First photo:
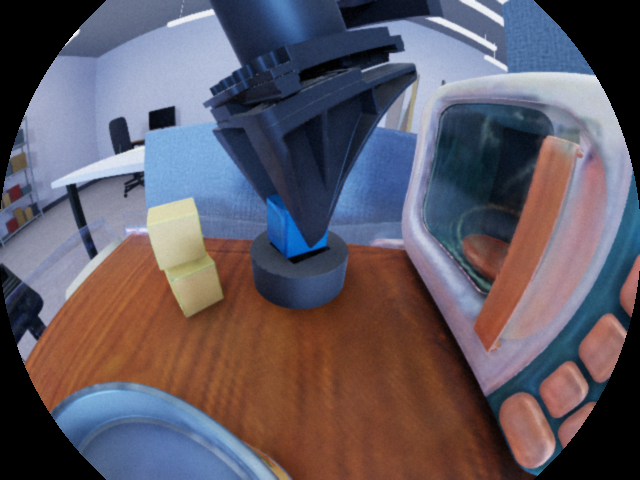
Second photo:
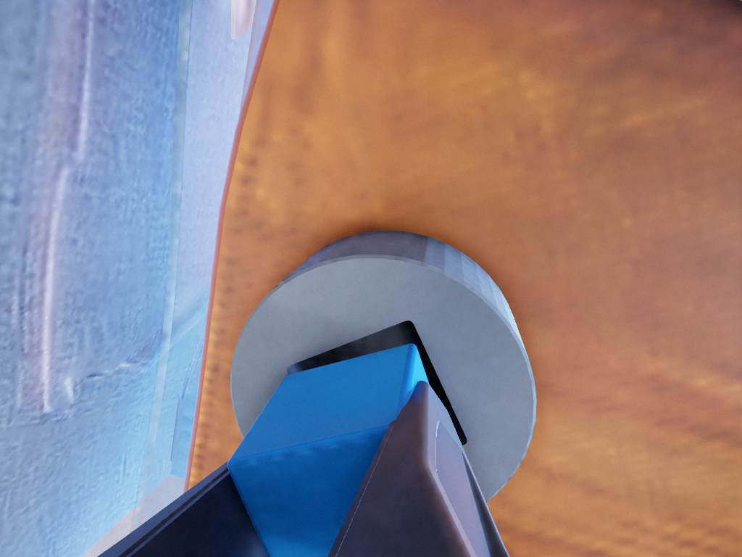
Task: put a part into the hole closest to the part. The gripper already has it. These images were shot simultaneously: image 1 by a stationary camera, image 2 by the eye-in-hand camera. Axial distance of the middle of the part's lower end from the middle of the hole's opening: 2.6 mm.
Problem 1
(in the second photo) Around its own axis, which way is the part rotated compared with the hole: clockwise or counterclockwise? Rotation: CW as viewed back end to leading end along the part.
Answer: Clockwise
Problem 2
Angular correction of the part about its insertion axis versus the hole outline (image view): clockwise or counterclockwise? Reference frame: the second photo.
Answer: counterclockwise
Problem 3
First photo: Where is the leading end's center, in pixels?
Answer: (296, 242)
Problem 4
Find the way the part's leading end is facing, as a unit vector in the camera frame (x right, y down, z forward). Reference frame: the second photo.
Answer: [0.15, -0.28, 0.95]
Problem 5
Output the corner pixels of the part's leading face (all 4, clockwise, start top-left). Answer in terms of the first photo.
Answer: (266, 237), (304, 228), (327, 246), (286, 259)
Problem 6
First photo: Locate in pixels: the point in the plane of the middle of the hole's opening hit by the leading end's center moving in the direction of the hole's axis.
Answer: (296, 245)
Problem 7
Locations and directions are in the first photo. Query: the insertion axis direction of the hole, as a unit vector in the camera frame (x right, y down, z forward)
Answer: [-0.07, 0.86, 0.50]
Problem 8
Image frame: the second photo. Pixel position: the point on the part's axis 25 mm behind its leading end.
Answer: (348, 506)
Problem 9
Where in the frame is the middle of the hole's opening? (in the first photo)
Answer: (299, 245)
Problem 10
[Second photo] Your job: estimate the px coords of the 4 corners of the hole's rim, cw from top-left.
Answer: (284, 367), (411, 318), (469, 444), (345, 482)
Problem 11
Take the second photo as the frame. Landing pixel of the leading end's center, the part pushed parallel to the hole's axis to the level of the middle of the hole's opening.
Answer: (372, 414)
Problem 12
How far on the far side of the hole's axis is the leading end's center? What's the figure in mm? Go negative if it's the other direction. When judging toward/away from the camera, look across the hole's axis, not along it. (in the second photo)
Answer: 2.3
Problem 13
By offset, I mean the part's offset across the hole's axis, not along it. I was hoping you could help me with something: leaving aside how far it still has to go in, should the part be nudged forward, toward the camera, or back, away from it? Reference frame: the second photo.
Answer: forward
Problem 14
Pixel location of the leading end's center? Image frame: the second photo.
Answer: (370, 421)
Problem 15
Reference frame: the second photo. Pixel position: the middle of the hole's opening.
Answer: (376, 405)
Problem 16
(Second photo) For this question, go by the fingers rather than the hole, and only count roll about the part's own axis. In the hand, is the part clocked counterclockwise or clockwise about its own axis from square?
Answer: Clockwise
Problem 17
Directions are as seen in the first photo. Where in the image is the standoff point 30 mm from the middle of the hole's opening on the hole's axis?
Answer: (300, 203)
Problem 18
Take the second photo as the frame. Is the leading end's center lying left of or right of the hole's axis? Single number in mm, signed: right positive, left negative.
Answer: -0.3
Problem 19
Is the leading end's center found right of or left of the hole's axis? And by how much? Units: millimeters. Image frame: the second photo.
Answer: Left, 0.3 mm
